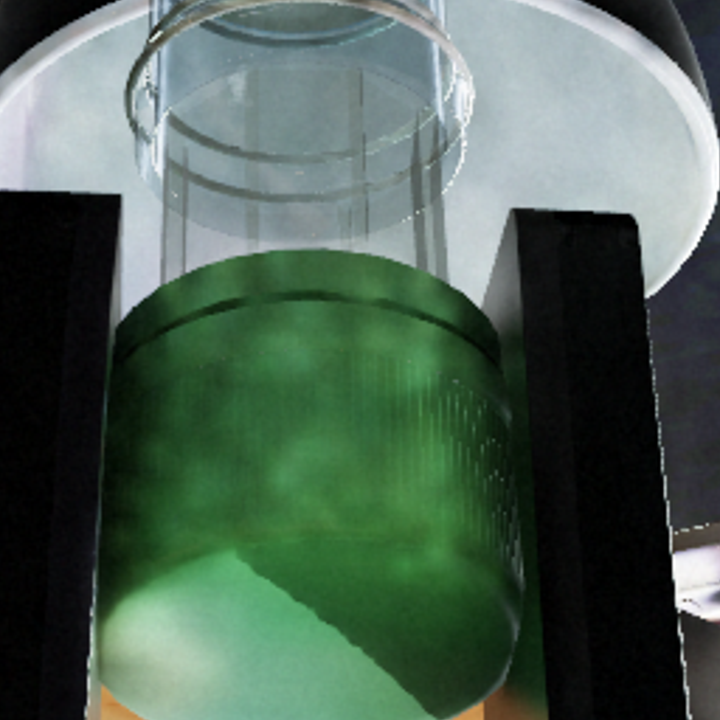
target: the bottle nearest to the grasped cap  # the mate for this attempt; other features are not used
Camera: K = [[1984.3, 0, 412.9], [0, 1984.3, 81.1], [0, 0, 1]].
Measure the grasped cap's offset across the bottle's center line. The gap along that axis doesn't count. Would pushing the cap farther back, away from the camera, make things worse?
No

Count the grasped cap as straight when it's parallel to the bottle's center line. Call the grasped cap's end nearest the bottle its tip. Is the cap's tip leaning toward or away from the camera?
It's leaning away from the camera.

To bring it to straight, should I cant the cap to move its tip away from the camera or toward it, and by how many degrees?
Tip toward the camera, 8°
